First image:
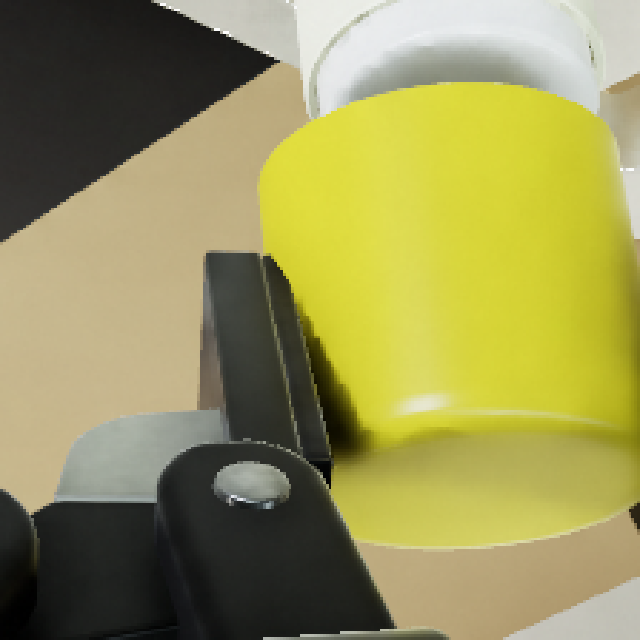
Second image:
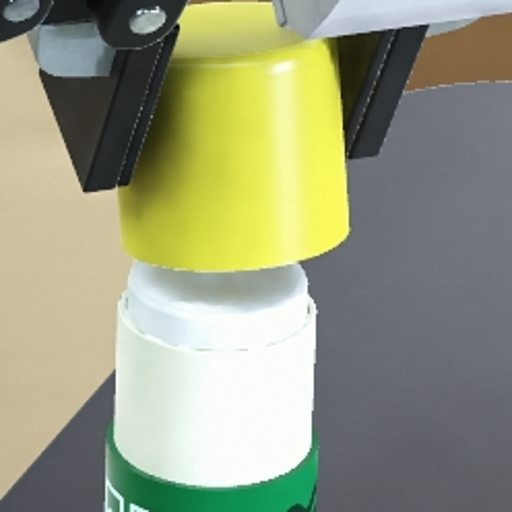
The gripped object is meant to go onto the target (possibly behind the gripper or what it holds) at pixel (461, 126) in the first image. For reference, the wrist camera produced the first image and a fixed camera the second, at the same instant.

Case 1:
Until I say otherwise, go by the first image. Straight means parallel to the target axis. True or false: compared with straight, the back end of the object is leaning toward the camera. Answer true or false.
false

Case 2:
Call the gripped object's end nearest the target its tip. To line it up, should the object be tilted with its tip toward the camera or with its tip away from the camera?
Tilt it 10° with its tip away from the camera.

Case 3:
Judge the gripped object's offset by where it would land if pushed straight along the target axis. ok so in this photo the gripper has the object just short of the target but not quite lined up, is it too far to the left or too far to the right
too far to the left

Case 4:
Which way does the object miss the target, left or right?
left
